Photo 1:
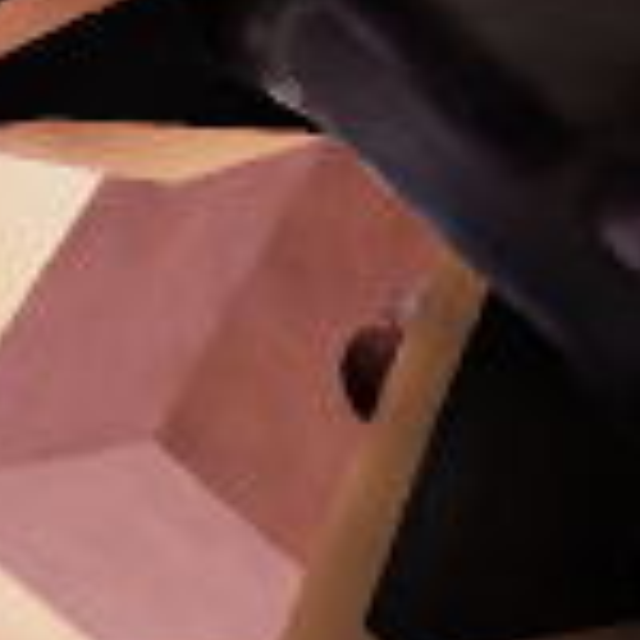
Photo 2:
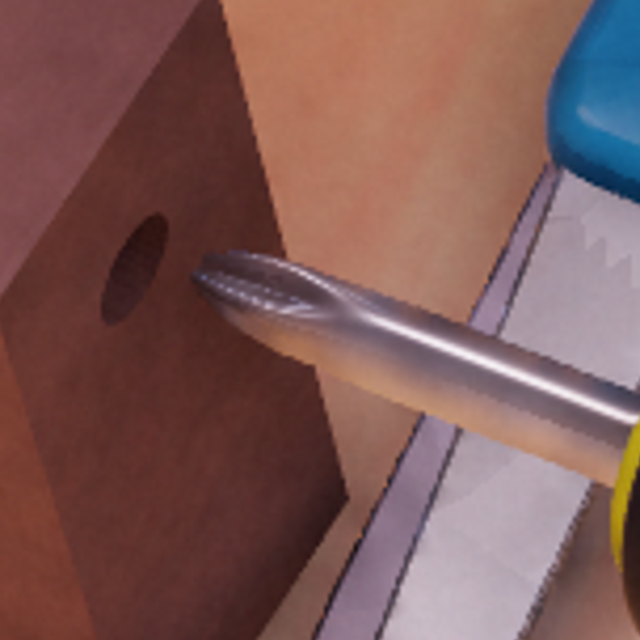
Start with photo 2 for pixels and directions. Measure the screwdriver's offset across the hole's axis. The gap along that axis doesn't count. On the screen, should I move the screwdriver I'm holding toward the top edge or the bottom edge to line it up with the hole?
bottom
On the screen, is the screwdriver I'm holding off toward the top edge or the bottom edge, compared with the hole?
top
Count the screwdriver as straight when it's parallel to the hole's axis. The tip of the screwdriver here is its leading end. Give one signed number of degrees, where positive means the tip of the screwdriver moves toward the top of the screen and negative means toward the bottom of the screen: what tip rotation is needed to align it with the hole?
4
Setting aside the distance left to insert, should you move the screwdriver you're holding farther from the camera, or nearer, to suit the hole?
Nearer
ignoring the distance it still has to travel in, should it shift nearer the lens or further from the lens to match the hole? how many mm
nearer the lens, 4.3 mm
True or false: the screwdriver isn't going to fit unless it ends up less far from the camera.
True
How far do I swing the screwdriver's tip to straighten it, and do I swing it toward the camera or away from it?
9°, toward the camera
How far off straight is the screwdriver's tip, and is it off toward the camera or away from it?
9°, away from the camera
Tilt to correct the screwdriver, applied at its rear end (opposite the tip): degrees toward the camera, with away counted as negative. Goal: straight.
-9°
